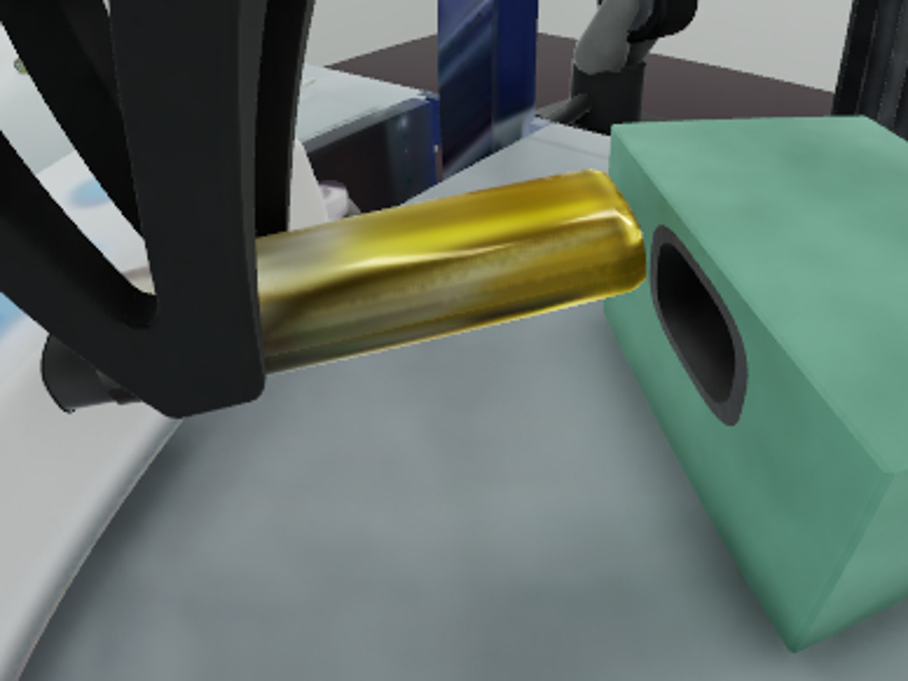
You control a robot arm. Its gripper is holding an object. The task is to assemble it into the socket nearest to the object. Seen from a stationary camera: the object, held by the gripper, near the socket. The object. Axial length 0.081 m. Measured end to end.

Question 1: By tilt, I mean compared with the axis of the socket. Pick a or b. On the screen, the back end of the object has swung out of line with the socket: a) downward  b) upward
a
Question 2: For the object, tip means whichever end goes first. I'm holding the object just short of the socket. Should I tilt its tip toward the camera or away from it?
Away from the camera.
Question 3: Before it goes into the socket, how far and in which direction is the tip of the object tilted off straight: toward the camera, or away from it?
3° toward the camera
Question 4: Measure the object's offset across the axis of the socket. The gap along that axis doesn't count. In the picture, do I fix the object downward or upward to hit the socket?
Fix it downward in the picture.
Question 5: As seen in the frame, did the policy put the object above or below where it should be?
Above
